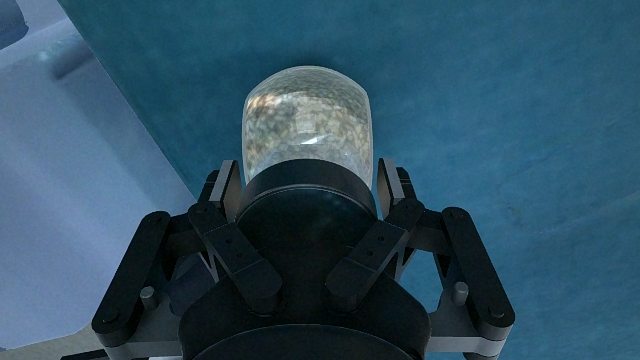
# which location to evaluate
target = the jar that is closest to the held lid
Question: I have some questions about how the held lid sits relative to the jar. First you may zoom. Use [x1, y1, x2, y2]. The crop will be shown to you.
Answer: [180, 90, 410, 320]
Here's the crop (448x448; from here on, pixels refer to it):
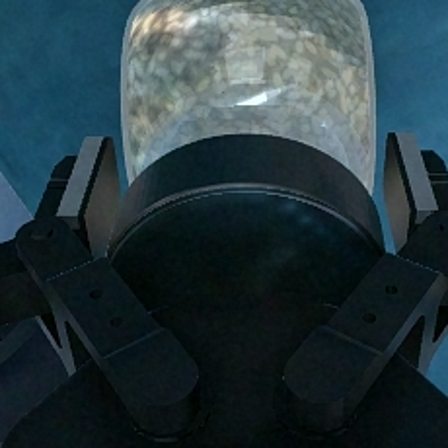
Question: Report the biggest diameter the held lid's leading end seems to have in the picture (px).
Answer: 267
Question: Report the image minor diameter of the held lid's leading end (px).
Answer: 203
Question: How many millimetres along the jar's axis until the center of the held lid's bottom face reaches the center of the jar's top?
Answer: 8.4 mm
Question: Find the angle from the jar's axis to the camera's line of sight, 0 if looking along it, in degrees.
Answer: 40
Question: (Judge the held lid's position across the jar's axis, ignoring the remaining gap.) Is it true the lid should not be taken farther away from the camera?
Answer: No
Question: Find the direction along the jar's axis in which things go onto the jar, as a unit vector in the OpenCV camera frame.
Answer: [-0.02, -0.59, 0.81]
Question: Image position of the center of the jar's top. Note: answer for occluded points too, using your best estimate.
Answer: (251, 229)
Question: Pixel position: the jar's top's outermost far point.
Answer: (251, 312)
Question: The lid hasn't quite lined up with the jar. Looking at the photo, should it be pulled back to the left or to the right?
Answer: It should be pulled back to the right.
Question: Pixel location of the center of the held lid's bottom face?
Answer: (248, 244)
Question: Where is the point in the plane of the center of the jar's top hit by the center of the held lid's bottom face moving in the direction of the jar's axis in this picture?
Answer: (248, 222)
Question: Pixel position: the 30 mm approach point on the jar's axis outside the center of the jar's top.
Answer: (251, 316)
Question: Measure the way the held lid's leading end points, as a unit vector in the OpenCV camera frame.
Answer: [-0.01, -0.59, 0.81]
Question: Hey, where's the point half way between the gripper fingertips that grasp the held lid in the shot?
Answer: (250, 156)
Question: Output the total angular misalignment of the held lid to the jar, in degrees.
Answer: 1
